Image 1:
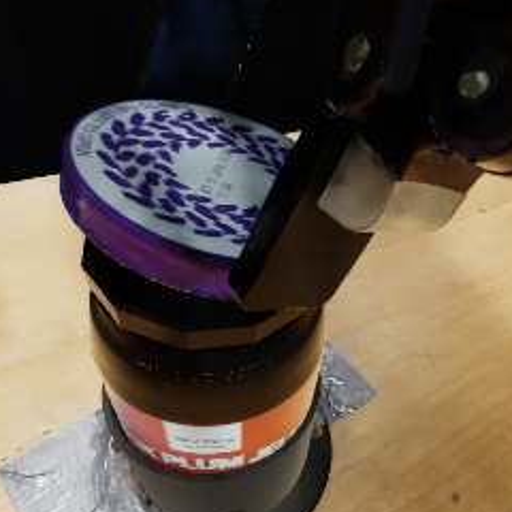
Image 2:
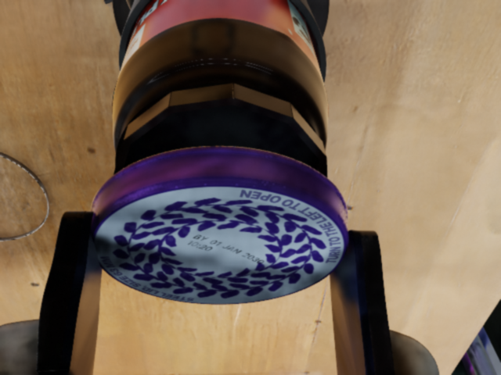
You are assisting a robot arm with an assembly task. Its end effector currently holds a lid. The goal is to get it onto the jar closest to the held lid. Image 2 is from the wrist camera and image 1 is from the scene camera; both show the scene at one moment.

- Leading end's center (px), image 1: (219, 204)
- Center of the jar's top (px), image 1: (210, 237)
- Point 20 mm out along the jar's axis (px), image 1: (205, 170)
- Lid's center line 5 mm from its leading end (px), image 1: (223, 186)
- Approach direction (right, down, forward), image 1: [-0.16, 0.61, 0.78]
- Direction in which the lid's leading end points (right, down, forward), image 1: [-0.35, 0.67, 0.65]
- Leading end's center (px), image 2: (221, 225)
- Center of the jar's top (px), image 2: (222, 192)
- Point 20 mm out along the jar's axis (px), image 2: (221, 246)
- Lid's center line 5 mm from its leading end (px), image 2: (220, 242)
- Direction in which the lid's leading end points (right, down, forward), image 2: [-0.03, -0.82, 0.58]
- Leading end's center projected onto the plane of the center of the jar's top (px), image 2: (221, 200)
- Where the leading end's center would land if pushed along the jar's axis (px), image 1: (221, 235)
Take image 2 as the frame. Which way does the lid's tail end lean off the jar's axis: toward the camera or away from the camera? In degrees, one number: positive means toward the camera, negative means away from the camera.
-14
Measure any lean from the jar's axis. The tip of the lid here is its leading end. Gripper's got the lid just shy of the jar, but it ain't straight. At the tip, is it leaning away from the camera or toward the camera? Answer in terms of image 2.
Toward
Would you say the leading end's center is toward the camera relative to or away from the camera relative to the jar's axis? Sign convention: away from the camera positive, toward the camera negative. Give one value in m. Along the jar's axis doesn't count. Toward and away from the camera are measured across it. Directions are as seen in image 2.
0.0030
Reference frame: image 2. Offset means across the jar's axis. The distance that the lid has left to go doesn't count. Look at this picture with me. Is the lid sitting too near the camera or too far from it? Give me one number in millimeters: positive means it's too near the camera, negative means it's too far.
-3.0 mm
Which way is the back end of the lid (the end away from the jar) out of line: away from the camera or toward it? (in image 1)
Away from the camera
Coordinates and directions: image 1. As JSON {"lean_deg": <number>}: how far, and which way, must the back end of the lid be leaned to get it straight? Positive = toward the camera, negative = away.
{"lean_deg": 5}
